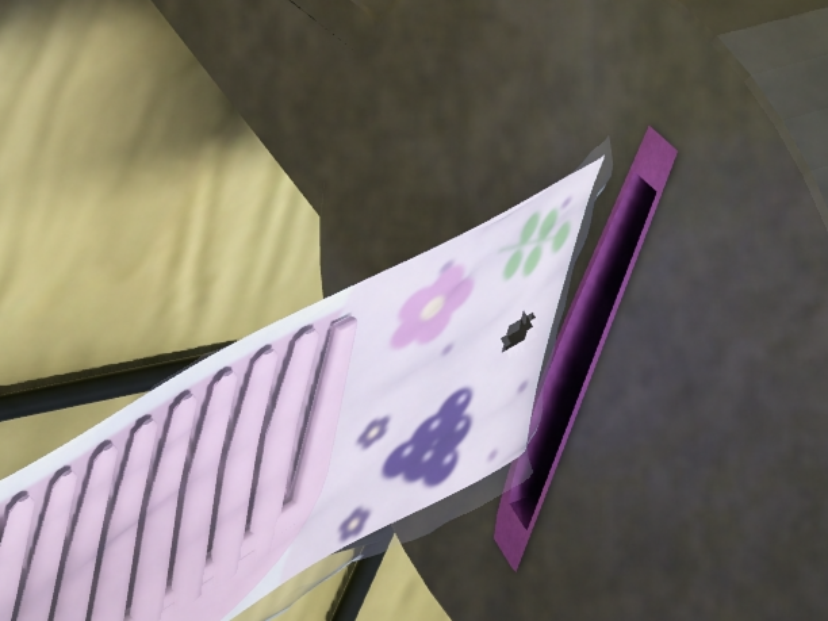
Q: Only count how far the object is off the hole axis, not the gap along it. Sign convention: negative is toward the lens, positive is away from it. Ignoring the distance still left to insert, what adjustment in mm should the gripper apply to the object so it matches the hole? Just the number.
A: 6.0

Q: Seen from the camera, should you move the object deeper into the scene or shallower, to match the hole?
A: Deeper

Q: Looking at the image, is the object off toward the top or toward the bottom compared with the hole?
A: It's off toward the top of the image.

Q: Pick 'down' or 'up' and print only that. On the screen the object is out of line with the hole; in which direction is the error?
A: up

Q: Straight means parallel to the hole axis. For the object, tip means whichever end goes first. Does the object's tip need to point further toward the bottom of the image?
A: Yes

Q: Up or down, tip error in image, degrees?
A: Up 10°
